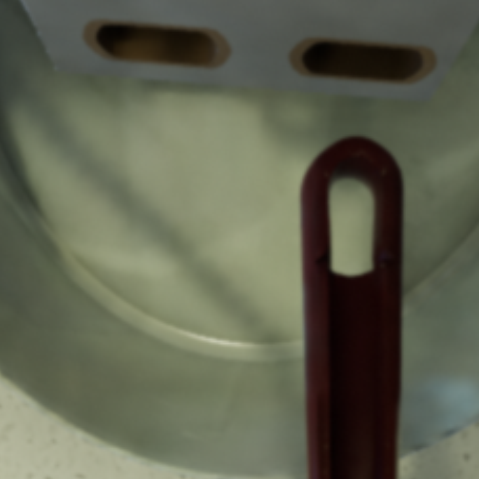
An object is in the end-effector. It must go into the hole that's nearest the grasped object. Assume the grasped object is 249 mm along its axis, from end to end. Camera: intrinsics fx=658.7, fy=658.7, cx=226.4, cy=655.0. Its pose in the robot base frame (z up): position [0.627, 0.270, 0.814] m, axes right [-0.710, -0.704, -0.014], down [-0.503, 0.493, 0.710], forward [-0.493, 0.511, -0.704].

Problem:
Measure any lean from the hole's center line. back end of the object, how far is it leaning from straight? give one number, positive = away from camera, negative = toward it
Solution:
-9°
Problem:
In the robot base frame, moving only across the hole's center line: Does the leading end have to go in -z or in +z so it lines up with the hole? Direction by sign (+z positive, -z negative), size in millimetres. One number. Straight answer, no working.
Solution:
0
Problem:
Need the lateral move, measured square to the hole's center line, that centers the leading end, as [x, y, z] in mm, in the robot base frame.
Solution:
[-0.3, -0.3, 0.1]
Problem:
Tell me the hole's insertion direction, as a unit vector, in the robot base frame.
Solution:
[0.59, -0.68, -0.44]
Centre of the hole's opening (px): (362, 62)
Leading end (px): (351, 140)
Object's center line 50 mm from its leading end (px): (351, 409)
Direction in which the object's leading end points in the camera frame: [-0.03, -0.98, -0.17]
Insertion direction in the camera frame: [0.07, -0.94, -0.33]
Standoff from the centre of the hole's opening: 12 mm
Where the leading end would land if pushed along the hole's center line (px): (360, 62)
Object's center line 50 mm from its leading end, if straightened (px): (321, 413)
